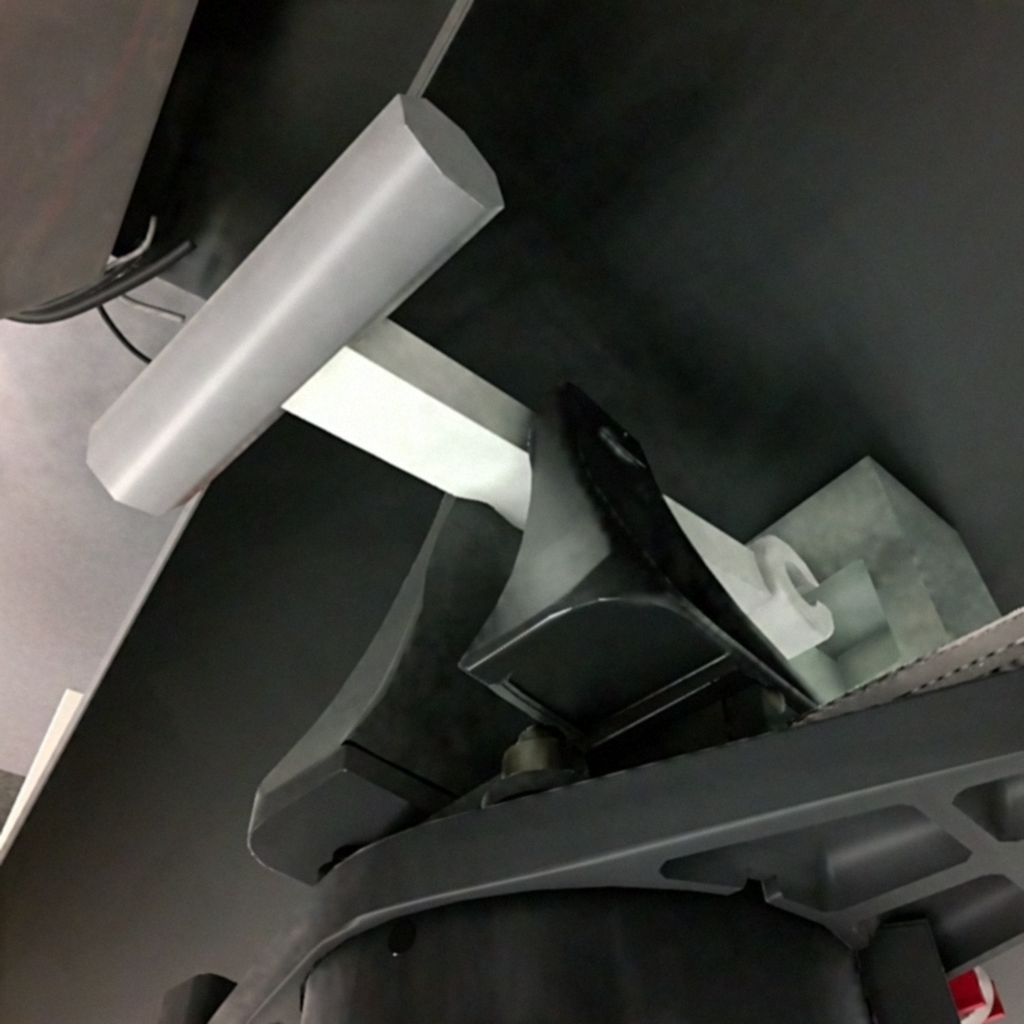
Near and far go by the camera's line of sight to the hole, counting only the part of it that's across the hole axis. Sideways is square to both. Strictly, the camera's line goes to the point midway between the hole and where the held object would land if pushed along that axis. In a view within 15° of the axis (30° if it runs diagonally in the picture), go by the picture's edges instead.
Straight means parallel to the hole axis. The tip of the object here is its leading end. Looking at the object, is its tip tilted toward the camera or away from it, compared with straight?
away

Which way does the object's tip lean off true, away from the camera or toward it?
Away

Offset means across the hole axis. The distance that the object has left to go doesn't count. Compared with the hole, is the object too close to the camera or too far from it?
Too far

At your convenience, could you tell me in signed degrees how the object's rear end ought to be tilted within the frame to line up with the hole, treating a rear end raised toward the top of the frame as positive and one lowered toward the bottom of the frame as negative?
+3°

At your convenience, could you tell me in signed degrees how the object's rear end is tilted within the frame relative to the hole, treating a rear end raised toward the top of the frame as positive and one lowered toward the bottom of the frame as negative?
-3°

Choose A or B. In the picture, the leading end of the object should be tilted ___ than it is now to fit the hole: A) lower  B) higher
A
